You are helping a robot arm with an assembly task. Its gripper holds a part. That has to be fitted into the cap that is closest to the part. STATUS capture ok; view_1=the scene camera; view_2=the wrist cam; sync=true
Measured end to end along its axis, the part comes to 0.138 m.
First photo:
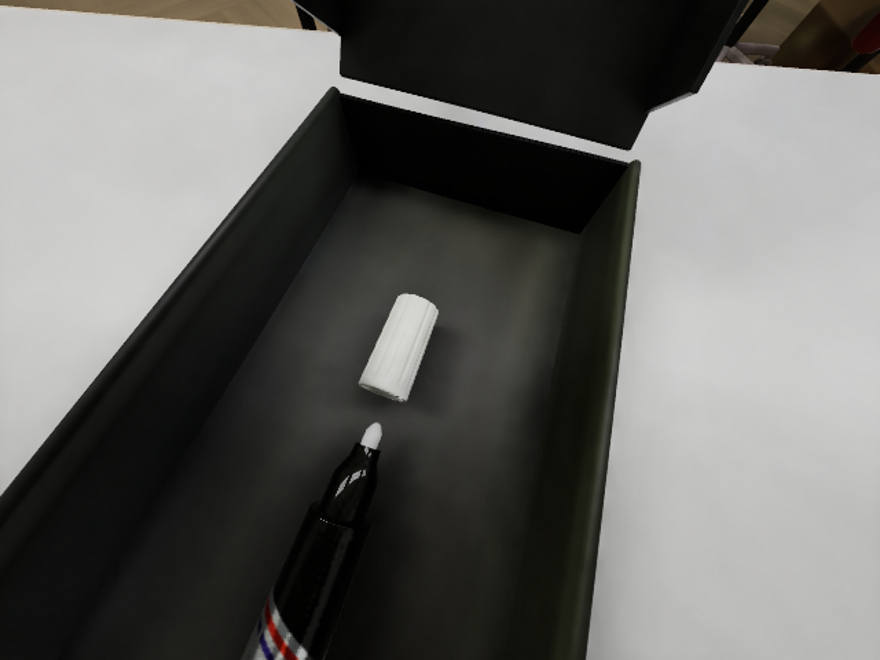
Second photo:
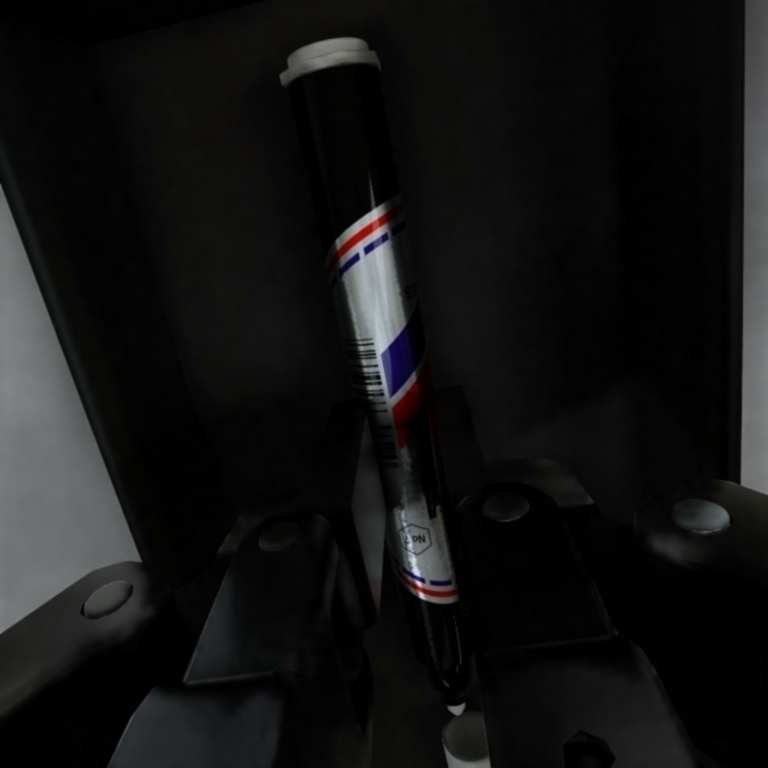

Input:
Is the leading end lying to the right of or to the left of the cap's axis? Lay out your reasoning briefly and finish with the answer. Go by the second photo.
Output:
Leading end at (457,713), cap at (470,733)
Gap along the axis ≈ 7.1 mm
Pushed straight in, it lands at (462,735)
Its miss has a component of 8.1 px left
Scale that way ≈ 4.2 px/mm
Offset = 8.1 / 4.2 = 1.9 mm
Final answer: left
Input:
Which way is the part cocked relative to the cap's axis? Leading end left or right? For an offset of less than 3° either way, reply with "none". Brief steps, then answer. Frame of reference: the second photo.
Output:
Leading end at (457,713)
50 mm back along its center line: (422,531)
If it were straight, that would be at (421,531)
The difference has a component of 0.2 px right
At about 4.87 px/mm, that's 0.2 / 4.87 = 0.0 mm
Its rear end leans asin(0.0 / 50) = 0° that way
Final answer: none
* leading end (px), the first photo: (378,422)
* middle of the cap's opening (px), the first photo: (382,393)
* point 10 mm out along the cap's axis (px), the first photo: (366,431)
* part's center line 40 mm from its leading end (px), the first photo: (300,615)
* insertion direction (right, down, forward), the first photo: [0.32, -0.88, 0.36]
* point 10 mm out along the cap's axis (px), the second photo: (464,701)
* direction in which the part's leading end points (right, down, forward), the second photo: [0.19, 0.93, 0.31]
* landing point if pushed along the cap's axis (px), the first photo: (388,395)
